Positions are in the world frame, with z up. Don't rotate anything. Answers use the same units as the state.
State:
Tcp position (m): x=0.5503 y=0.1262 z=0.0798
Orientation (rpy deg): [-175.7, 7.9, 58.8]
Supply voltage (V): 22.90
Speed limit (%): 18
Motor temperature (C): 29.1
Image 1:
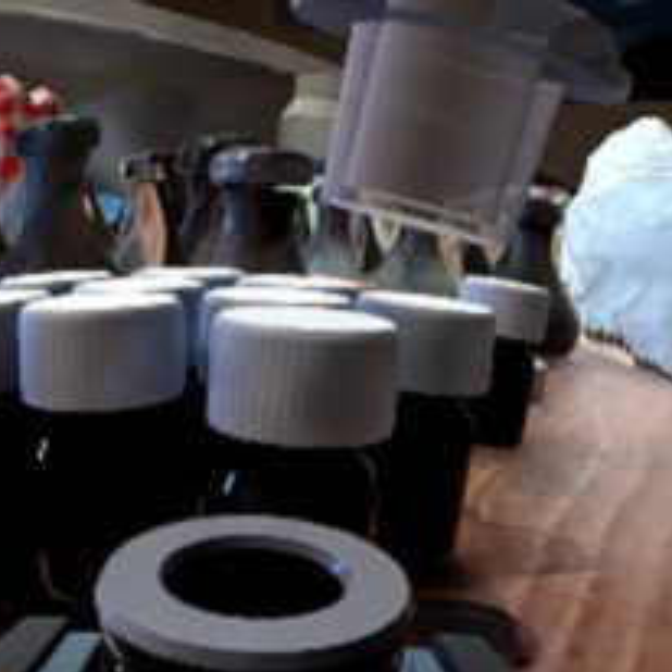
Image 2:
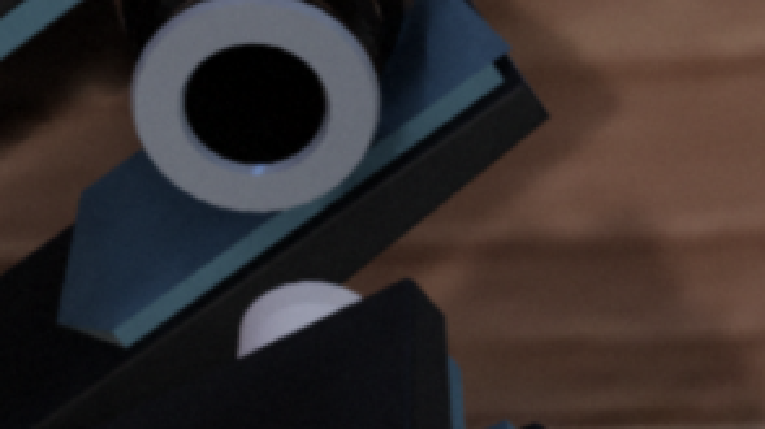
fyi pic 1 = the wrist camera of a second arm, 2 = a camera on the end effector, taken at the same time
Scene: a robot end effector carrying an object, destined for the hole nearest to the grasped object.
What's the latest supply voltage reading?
22.90 V
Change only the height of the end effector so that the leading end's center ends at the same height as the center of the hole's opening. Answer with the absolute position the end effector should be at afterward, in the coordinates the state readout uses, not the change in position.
x=0.5503 y=0.1262 z=0.0587
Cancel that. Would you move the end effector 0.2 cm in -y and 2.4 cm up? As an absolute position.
x=0.5503 y=0.1242 z=0.1038
